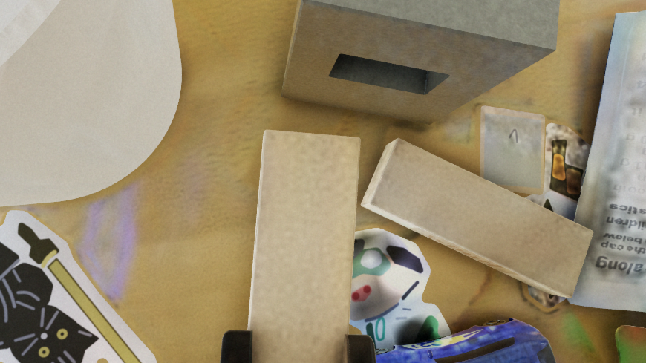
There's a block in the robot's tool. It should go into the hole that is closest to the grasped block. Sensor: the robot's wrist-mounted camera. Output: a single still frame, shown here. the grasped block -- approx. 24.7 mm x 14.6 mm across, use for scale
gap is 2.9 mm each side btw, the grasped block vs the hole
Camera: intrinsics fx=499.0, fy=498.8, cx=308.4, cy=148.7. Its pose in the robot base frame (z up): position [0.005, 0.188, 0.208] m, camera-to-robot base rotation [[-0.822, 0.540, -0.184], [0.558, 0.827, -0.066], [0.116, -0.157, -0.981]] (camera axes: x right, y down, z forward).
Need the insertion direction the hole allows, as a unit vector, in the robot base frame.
[-0.69, -0.73, 0.00]

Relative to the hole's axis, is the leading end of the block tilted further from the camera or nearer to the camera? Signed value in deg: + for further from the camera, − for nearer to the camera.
-5

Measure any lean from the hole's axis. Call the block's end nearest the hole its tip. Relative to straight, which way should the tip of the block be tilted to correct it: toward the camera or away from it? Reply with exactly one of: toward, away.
away

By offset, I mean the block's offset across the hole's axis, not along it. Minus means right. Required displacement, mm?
-18 mm

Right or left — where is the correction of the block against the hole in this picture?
Right

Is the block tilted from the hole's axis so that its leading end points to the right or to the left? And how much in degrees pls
5° left

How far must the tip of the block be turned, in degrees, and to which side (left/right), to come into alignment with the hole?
5 degrees, right

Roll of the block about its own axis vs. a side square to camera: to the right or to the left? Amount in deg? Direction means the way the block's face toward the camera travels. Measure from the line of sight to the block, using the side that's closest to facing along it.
6° right

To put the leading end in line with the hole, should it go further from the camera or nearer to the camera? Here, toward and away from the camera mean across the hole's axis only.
Further

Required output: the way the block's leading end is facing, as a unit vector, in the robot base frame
[-0.61, -0.79, 0.07]
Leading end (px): (310, 136)
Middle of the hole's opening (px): (385, 75)
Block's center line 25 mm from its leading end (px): (303, 230)
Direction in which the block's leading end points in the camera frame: [0.07, -0.99, 0.09]
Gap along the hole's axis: 22 mm
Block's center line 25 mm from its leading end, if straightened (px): (294, 230)
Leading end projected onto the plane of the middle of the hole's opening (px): (322, 59)
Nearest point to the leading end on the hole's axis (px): (375, 150)
